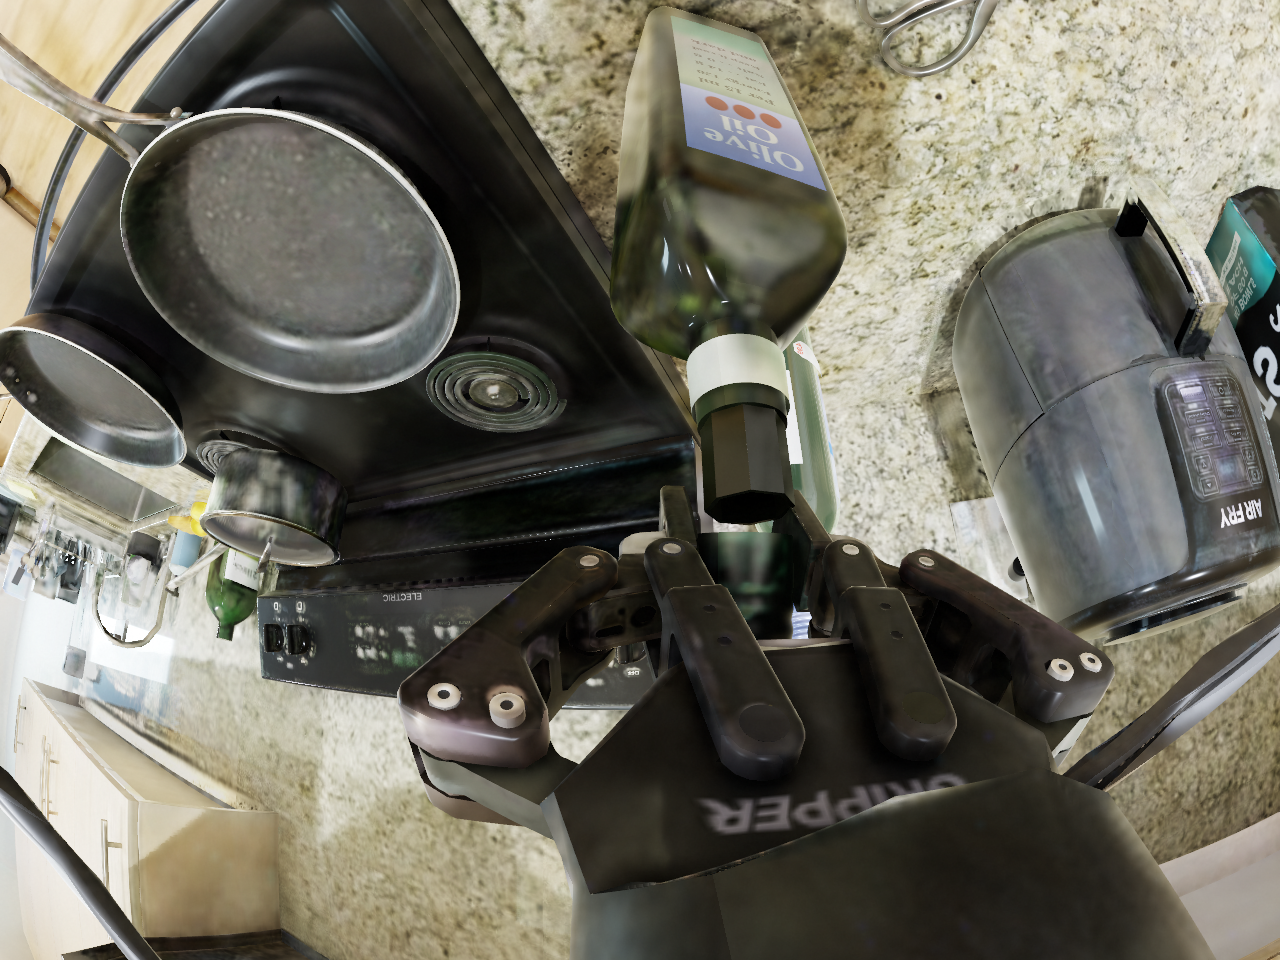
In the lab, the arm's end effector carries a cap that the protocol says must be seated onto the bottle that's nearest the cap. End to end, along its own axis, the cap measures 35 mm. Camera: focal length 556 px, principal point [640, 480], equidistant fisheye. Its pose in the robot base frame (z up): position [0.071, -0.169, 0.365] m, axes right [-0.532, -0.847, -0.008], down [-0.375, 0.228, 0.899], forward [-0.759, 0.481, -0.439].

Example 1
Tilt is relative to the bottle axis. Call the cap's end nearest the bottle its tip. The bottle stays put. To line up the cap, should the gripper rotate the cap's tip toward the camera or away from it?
Rotate the tip 14° away from the camera.

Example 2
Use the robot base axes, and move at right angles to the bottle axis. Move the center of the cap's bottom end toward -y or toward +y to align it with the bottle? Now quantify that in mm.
-y, 4.7 mm

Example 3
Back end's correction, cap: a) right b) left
a

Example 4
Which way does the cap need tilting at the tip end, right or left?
Left

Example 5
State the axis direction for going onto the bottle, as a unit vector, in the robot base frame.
[0.00, 0.00, -1.00]
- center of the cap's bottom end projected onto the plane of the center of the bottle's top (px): [737, 514]

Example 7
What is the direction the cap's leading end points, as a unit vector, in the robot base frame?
[0.20, -0.15, -0.97]
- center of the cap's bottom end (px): [738, 537]

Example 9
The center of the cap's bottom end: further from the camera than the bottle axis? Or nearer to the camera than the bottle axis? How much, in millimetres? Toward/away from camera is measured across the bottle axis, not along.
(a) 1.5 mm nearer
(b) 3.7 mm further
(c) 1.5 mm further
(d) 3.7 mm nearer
b

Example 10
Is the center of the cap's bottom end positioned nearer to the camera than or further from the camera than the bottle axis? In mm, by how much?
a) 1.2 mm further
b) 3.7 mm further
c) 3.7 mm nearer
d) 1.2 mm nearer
b
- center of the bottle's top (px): [749, 508]
